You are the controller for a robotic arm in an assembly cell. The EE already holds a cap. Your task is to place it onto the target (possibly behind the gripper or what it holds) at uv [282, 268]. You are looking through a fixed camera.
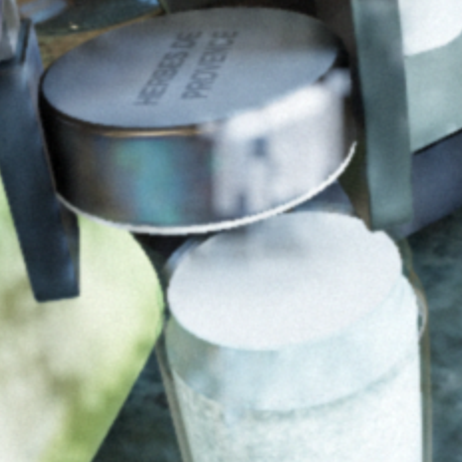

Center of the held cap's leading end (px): (202, 151)
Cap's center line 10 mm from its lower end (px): (193, 88)
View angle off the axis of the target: 55°
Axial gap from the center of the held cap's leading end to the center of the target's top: 22.4 mm
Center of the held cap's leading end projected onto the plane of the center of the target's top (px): (227, 274)

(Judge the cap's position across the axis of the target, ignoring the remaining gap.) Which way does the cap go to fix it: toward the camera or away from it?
Toward the camera, 1.3 mm.

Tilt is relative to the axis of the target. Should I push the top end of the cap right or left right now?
Left

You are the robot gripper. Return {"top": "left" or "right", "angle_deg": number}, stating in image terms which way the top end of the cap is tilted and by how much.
{"top": "right", "angle_deg": 3}
